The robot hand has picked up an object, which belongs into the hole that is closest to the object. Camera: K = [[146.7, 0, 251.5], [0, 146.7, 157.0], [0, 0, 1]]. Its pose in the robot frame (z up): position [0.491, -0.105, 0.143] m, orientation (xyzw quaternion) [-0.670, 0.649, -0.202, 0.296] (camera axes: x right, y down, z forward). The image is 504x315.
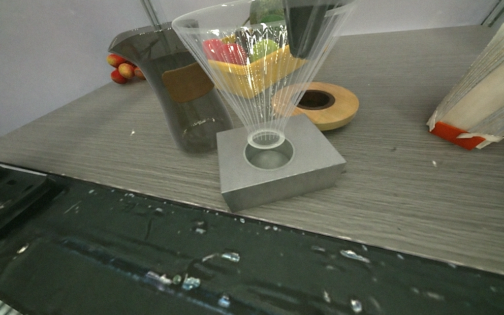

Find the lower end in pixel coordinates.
[265, 138]

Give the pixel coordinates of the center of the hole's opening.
[268, 150]

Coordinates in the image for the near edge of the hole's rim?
[269, 169]

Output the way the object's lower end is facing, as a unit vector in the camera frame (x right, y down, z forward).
[0.10, 0.78, 0.62]

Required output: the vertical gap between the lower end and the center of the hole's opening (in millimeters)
11.8 mm

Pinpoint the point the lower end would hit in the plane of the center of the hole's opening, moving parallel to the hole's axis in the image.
[266, 148]

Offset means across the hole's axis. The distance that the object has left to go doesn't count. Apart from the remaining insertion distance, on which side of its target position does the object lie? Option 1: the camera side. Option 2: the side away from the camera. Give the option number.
2

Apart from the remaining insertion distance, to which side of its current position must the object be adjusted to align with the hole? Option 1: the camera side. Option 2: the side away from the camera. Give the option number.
1

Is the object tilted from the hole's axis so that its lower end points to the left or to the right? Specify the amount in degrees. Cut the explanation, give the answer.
Left, 1 degree

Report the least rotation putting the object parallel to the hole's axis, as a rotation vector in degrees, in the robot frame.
[0, -10, 0]

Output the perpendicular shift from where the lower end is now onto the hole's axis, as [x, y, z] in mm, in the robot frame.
[-2.8, -2.1, 0.0]

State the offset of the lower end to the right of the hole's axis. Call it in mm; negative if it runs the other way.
-2.0

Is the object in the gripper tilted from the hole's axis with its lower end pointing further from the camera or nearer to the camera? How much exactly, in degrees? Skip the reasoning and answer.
Nearer, 10 degrees

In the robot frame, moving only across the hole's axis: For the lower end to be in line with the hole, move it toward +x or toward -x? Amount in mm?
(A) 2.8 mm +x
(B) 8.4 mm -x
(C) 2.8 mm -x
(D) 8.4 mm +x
C

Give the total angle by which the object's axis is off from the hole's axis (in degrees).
10 degrees
